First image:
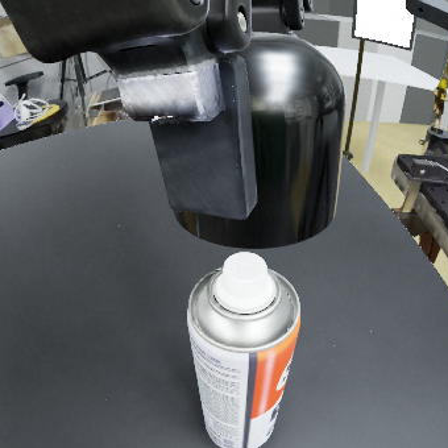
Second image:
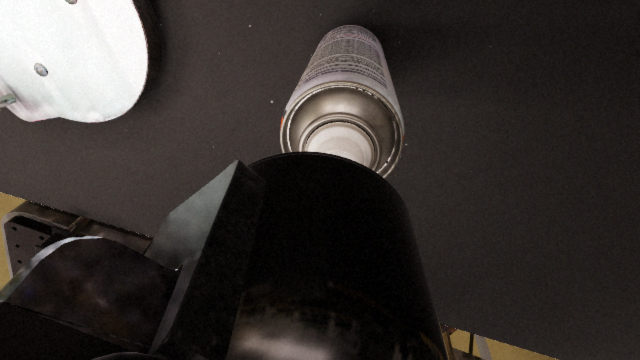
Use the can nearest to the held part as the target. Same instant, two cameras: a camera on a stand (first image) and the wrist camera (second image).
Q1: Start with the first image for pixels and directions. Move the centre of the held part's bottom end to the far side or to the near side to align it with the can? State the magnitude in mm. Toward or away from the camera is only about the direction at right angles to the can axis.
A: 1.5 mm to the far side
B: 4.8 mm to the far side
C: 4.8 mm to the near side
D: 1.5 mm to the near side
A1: B
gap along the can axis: 35.3 mm
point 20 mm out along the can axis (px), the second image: (333, 208)
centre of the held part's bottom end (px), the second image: (309, 241)
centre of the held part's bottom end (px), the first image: (254, 198)
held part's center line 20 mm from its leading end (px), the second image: (302, 307)
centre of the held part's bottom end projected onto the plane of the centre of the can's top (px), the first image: (251, 274)
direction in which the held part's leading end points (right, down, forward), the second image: [0.04, -0.54, 0.84]
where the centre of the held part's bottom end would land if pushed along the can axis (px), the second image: (321, 171)
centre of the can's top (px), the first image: (245, 265)
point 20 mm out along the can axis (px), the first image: (246, 226)
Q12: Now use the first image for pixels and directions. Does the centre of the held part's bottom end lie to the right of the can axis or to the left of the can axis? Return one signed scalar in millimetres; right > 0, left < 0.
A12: 2.6
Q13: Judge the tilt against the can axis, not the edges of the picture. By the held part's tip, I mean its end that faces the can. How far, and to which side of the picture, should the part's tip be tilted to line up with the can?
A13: 2.1° to the left
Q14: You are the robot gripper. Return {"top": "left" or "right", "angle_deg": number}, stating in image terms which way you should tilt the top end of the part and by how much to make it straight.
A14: {"top": "right", "angle_deg": 2.1}
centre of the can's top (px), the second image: (337, 173)
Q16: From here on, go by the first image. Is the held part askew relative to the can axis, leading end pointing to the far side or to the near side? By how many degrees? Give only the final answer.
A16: near side, 2.6°
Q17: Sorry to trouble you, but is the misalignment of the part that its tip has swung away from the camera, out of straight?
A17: No
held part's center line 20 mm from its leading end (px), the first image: (253, 142)
